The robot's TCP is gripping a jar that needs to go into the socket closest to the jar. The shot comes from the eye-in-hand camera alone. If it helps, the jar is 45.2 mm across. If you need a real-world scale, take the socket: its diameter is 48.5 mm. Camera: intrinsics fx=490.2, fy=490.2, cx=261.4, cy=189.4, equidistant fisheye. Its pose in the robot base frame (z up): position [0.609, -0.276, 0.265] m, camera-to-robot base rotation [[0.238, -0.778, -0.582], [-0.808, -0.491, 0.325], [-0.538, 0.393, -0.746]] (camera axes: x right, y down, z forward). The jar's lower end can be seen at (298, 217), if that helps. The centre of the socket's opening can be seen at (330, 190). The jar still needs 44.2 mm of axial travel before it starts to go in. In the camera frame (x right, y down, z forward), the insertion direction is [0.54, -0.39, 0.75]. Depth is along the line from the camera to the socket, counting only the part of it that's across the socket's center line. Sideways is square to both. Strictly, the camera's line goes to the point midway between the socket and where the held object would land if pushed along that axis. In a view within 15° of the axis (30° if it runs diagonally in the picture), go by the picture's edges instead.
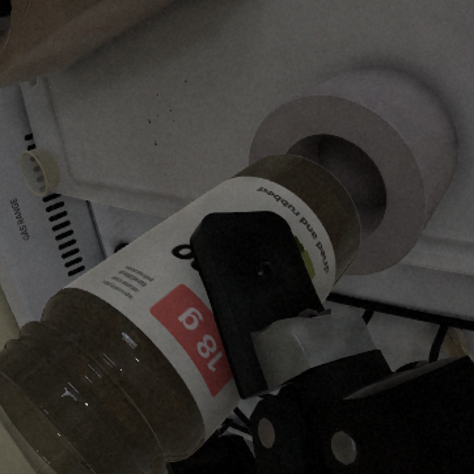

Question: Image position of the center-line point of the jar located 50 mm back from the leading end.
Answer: (201, 306)
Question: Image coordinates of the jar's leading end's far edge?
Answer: (262, 250)
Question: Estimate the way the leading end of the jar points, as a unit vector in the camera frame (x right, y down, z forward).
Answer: [0.53, -0.40, 0.75]
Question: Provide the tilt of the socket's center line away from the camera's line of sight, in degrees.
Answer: 36 degrees
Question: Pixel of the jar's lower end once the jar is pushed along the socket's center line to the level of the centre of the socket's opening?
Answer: (352, 168)
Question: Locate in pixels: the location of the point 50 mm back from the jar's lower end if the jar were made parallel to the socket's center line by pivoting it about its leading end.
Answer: (200, 305)
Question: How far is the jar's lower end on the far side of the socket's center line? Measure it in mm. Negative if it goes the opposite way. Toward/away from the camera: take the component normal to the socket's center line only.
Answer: -15.3
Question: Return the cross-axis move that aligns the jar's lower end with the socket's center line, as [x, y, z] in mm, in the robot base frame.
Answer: [-14.5, 4.9, 0.0]
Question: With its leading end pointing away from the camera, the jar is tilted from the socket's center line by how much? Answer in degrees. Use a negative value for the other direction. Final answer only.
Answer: 0
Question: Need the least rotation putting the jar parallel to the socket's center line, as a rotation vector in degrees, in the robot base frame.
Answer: [0, 0, 0]
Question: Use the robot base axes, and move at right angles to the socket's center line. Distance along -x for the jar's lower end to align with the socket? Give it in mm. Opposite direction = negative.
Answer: +14.5
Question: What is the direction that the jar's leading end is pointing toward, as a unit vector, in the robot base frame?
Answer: [0.00, 0.01, -1.00]
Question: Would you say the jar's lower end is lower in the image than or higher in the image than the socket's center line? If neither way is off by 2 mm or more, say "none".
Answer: none
